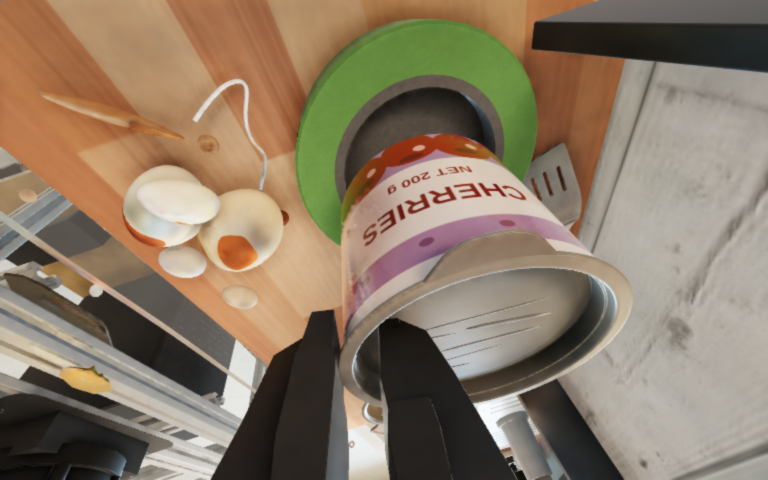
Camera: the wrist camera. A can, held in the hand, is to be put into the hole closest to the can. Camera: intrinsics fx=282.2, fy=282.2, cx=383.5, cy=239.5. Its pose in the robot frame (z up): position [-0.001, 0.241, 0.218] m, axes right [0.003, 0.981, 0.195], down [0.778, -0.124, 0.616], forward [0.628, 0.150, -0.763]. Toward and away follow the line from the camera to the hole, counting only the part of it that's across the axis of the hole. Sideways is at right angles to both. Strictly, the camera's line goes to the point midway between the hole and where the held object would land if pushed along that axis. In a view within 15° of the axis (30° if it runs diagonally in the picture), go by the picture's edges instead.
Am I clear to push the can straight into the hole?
No. Swing the can's tail end 4 deg to the right, pivoting on its leading end. Shift the can 8 mm to the right and 2 mm toward the viewer. Then push it straight in.
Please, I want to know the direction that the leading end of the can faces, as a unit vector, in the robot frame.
[-0.03, 0.07, -1.00]
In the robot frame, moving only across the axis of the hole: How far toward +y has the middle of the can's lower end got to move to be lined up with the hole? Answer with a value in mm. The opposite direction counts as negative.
5
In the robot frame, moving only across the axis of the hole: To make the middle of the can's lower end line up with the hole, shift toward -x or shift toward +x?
-x
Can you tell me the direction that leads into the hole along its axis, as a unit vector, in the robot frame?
[0.00, 0.00, -1.00]
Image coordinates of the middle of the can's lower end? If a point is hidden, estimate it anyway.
[425, 217]
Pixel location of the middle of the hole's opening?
[421, 173]
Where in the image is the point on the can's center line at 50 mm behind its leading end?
[474, 340]
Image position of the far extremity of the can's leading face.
[455, 264]
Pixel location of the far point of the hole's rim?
[450, 222]
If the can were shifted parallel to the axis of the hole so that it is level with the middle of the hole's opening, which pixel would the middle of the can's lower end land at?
[408, 187]
